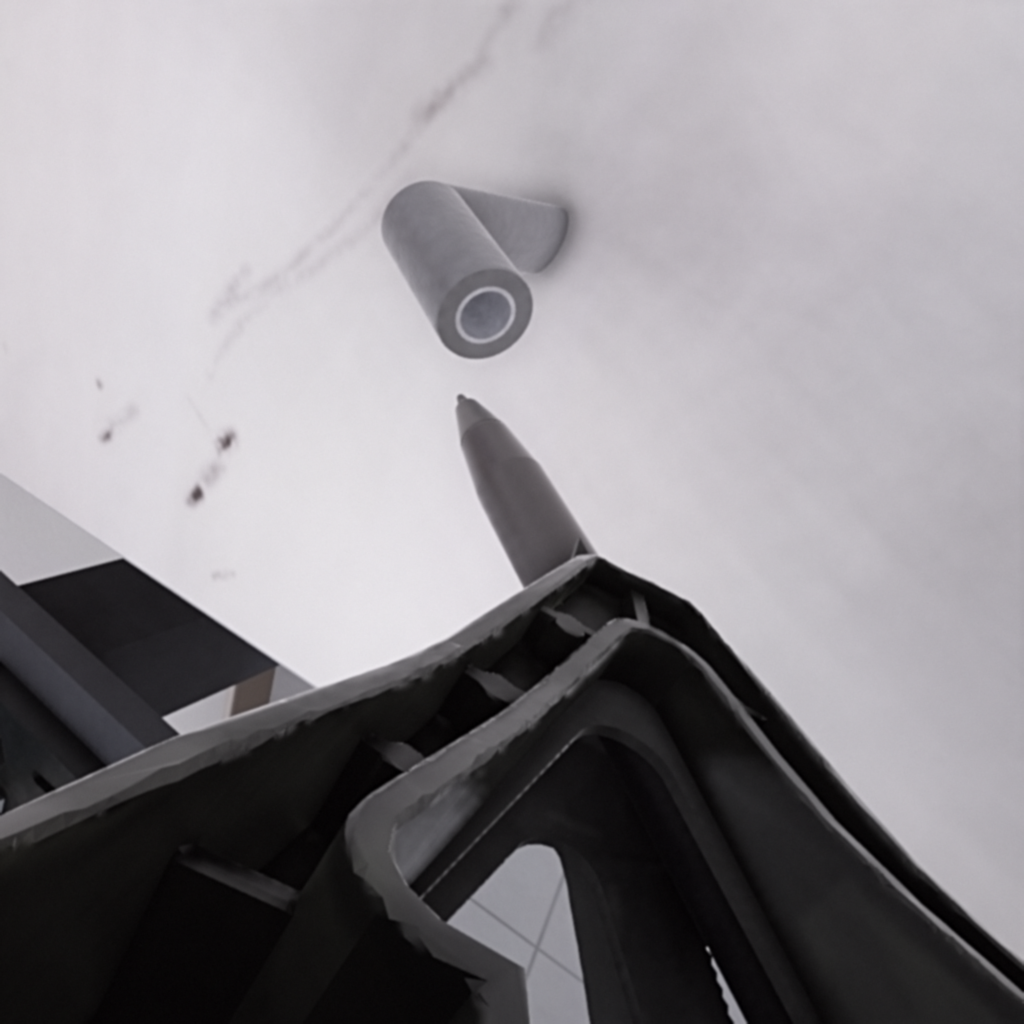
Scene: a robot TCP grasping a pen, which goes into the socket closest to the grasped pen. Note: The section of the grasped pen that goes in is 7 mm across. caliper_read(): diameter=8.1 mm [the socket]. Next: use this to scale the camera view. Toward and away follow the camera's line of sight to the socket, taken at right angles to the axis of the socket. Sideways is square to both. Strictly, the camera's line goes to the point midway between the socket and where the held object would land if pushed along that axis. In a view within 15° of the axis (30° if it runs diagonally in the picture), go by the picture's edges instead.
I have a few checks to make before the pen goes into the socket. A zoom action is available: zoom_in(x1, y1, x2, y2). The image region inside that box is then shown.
zoom_in(270, 250, 580, 560)
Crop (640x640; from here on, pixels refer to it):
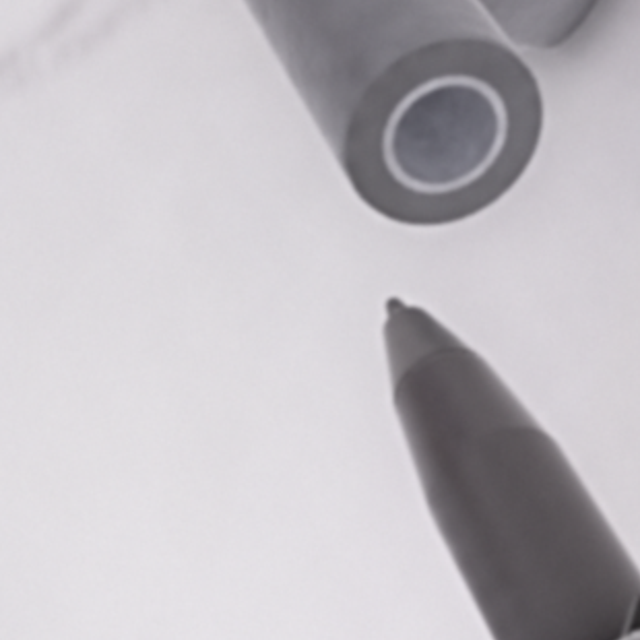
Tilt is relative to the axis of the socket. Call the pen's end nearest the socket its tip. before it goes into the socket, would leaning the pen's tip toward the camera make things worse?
no
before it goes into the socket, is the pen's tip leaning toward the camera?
no
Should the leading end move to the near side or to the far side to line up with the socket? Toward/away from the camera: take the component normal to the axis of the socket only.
near side
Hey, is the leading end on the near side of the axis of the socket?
no
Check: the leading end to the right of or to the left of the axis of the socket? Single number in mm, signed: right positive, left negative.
-9
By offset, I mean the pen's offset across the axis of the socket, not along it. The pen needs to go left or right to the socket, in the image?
Right
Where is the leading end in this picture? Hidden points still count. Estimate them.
x=391, y=301
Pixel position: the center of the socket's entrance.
x=445, y=135
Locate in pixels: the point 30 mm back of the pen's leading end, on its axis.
x=546, y=570
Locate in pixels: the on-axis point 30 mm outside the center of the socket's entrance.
x=609, y=379
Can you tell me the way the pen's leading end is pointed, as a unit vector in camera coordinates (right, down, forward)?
[-0.34, -0.61, 0.71]
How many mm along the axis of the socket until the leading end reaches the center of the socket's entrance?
11 mm
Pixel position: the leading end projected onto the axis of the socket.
x=500, y=216
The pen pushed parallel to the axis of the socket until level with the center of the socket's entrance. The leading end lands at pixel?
x=343, y=216
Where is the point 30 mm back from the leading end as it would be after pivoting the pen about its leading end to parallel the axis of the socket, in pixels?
x=554, y=589
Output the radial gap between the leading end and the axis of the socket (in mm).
10 mm
